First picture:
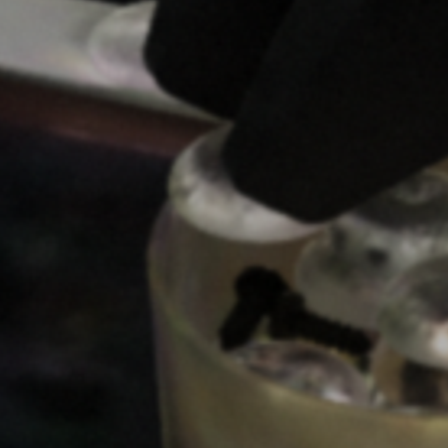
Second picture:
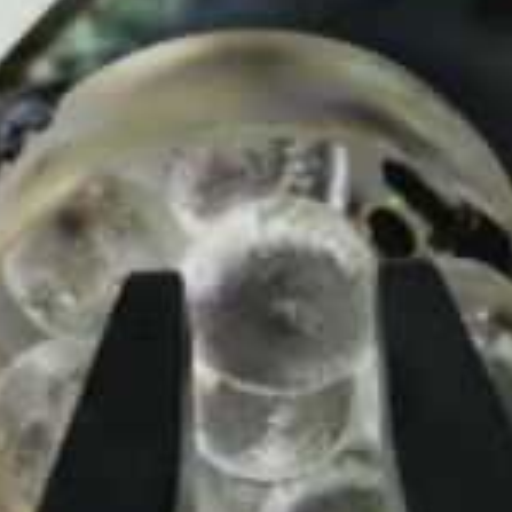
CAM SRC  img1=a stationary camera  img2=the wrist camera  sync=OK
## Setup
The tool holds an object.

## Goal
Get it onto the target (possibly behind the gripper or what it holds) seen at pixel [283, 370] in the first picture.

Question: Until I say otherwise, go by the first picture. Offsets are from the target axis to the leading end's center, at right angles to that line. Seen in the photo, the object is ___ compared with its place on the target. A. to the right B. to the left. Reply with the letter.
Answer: B
